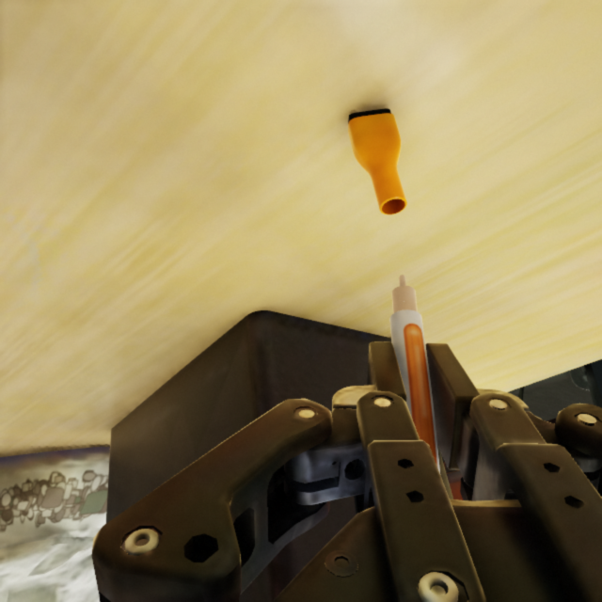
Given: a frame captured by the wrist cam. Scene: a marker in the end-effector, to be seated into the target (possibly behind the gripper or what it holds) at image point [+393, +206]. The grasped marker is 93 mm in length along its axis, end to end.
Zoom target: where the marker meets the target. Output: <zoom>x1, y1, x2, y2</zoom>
<zoom>310, 160, 500, 350</zoom>
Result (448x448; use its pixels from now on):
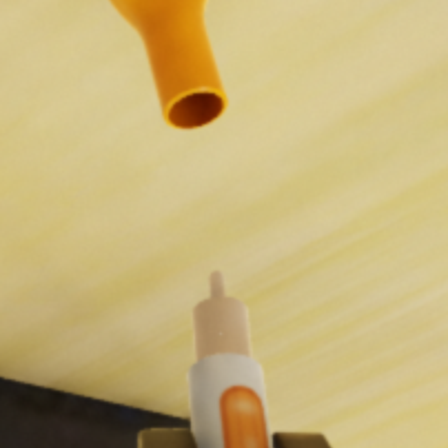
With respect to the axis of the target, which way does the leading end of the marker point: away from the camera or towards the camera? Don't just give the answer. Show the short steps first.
If it were straight, the marker would be seen about 61° from end-on
It's seen about 52° from end-on
Its back end leans 61 - 52 = 9° towards the camera, so its leading end points away from the camera
Final answer: away
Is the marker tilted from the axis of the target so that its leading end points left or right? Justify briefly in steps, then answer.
Leading end at (215, 271)
20 mm back along its center line: (226, 386)
If it were straight, that would be at (247, 393)
The difference has a component of 18.9 px left
At about 7.35 px/mm, that's 18.9 / 7.35 = 2.6 mm
Its back end leans asin(2.6 / 20) = 7° that way, so its leading end points right
Final answer: right
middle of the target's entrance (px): (195, 110)
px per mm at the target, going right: 6.5
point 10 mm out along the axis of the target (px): (209, 161)
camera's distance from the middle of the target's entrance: 20.2 cm
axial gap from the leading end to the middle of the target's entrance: 29.0 mm
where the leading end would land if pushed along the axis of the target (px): (174, 116)
